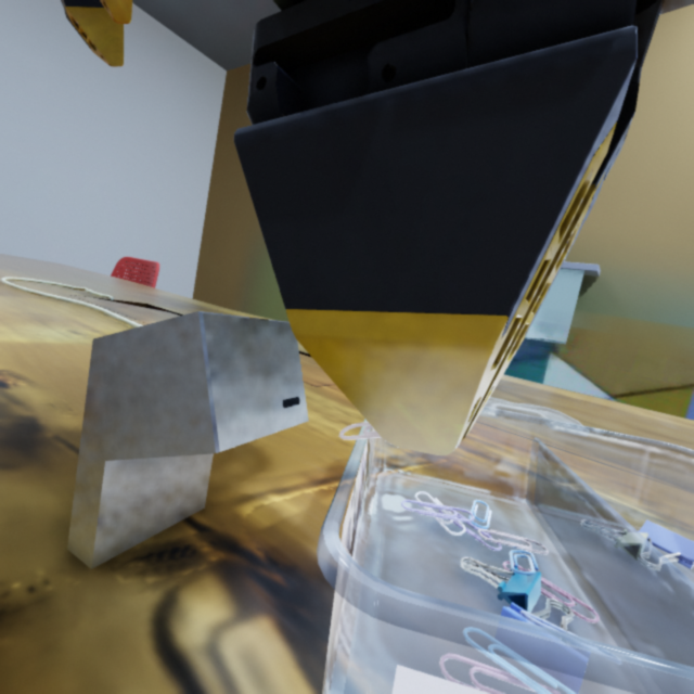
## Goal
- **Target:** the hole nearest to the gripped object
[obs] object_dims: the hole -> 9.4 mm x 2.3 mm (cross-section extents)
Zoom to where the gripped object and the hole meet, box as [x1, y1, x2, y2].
[220, 350, 400, 530]
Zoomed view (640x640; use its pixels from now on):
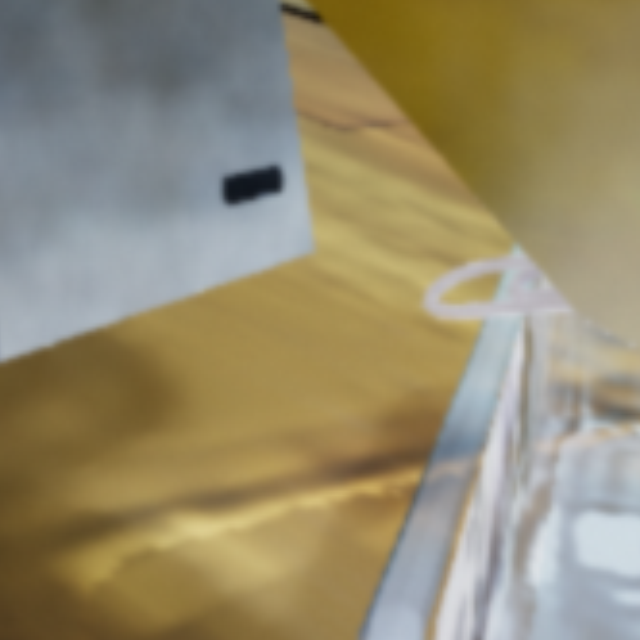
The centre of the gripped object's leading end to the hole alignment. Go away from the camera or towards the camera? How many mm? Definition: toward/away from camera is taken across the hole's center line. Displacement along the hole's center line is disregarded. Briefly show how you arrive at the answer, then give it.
Leading end at (427, 292), hole at (254, 184)
Gap along the axis ≈ 17.0 mm
Pushed straight in, it lands at (228, 308)
Its miss has a component of 34.6 px towards the camera
Scale that way ≈ 7.07 px/mm
Offset = 34.6 / 7.07 = 4.9 mm
So: away, 4.9 mm
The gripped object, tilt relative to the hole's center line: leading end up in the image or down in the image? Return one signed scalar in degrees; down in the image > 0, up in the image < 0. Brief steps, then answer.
Leading end at (427, 292)
10 mm back along its center line: (553, 280)
If it were straight, that would be at (557, 282)
The difference has a component of 2.7 px up in the image
At about 14.92 px/mm, that's 2.7 / 14.92 = 0.2 mm
Its rear end leans asin(0.2 / 10) = 1° that way, so its leading end points down in the image
So: +1
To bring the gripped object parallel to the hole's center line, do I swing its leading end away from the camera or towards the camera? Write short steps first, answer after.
If it were straight, the gripped object would be seen about 64° from end-on
It's seen about 59° from end-on
Its rear end leans 64 - 59 = 5° towards the camera, so its leading end points away from the camera
So: towards
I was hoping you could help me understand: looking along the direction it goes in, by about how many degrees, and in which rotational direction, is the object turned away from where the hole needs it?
16° counterclockwise
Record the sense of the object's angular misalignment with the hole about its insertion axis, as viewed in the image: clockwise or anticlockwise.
anticlockwise
